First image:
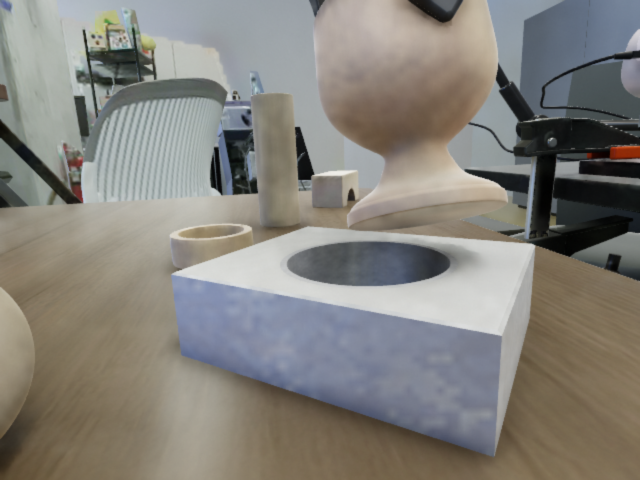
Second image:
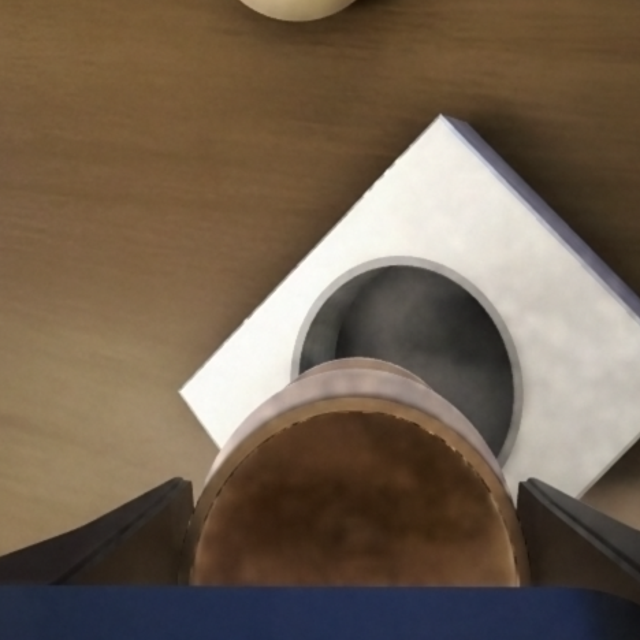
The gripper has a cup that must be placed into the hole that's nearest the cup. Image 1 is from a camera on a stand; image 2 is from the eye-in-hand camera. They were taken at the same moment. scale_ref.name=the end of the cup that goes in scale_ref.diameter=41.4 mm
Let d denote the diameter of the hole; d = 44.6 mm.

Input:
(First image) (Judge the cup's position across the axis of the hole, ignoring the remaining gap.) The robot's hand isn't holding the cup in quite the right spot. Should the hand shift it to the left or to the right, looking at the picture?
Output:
It should shift it to the left.
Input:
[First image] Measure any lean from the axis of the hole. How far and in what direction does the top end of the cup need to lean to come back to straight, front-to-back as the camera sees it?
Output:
17° toward the camera
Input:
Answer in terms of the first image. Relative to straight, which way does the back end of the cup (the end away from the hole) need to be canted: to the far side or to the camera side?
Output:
Camera side
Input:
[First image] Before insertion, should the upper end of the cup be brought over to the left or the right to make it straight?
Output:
right
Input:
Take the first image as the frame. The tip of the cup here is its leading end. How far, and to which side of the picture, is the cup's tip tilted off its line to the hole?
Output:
8° to the right
